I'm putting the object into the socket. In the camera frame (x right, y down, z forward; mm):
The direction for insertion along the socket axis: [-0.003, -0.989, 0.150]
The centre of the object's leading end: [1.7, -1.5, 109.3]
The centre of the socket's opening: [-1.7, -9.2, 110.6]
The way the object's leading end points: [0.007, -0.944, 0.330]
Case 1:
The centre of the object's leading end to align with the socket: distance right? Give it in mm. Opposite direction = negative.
-3.3
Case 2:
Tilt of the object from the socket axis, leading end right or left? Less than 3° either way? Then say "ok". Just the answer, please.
ok
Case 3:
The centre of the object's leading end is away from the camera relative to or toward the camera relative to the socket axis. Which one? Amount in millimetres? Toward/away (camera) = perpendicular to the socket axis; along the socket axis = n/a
0.1 mm toward
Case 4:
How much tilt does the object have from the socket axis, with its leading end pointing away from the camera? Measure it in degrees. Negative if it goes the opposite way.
+10.6
